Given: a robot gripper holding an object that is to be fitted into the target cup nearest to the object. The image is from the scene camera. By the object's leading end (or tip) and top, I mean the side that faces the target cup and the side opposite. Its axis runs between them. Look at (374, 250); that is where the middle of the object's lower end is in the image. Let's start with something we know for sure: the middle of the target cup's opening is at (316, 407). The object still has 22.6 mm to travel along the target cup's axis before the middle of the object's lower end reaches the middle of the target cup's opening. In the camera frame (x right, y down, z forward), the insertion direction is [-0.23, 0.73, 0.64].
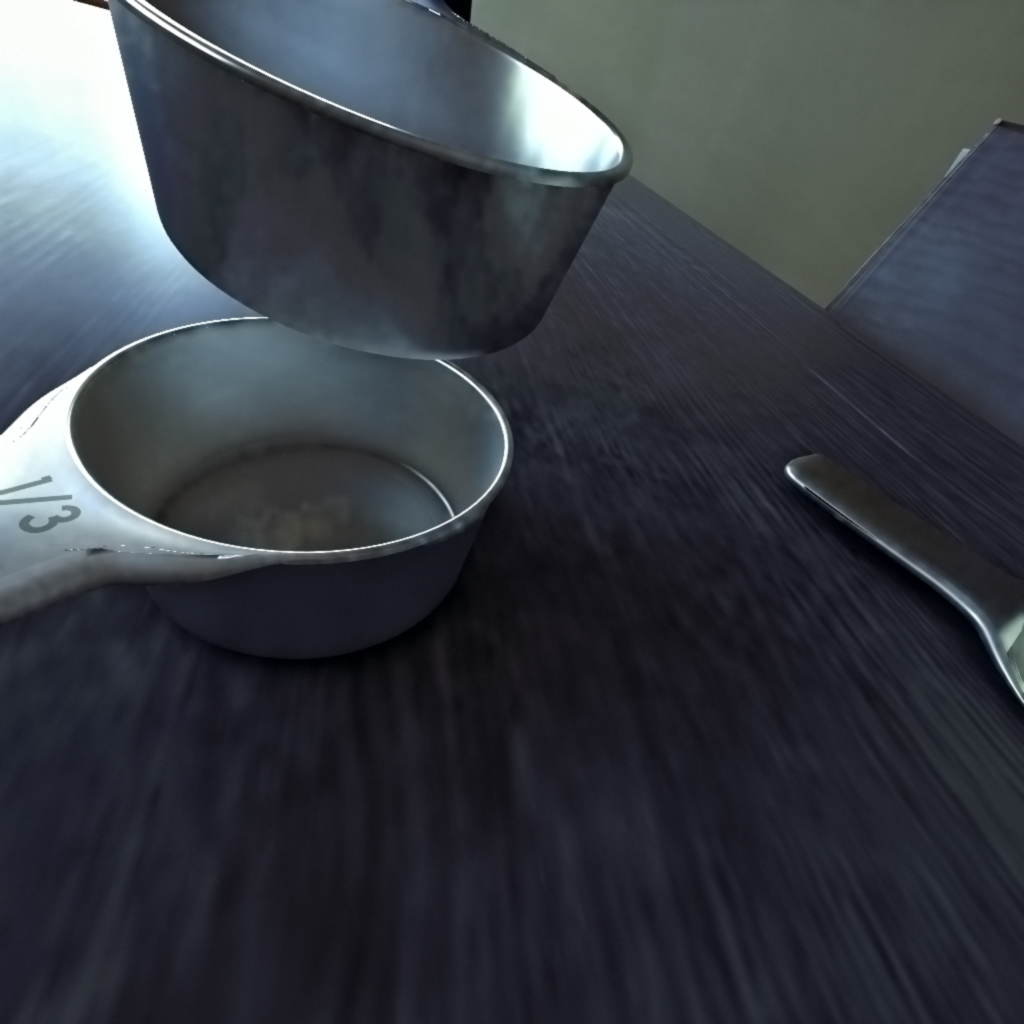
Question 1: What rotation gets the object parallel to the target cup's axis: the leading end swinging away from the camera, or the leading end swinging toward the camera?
Toward

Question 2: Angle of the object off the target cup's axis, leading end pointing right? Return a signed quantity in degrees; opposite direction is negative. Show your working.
Leading end at (374, 250)
20 mm back along its center line: (397, 95)
If it were straight, that would be at (383, 86)
The difference has a component of 13.1 px right
At about 8.37 px/mm, that's 13.1 / 8.37 = 1.6 mm
Its top leans asin(1.6 / 20) = 5° that way, so its leading end points left
Answer: -5

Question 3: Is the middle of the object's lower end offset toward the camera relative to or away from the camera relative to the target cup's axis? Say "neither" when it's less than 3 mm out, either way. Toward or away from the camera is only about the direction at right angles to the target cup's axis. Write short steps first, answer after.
Leading end at (374, 250), target cup at (316, 407)
Gap along the axis ≈ 22.6 mm
Pushed straight in, it lands at (366, 382)
Its miss has a component of 29.2 px away from the camera
Scale that way ≈ 3.1 px/mm
Offset = 29.2 / 3.1 = 9.4 mm
Answer: Away

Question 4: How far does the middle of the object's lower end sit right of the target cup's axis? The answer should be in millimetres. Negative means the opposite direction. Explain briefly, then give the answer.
Leading end at (374, 250), target cup at (316, 407)
Gap along the axis ≈ 22.6 mm
Pushed straight in, it lands at (366, 382)
Its miss has a component of 49.1 px right
Scale that way ≈ 6.18 px/mm
Offset = 49.1 / 6.18 = 7.9 mm
Answer: 7.9

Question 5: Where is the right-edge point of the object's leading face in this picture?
(537, 291)

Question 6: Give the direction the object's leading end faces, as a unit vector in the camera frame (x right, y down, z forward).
[-0.33, 0.62, 0.71]
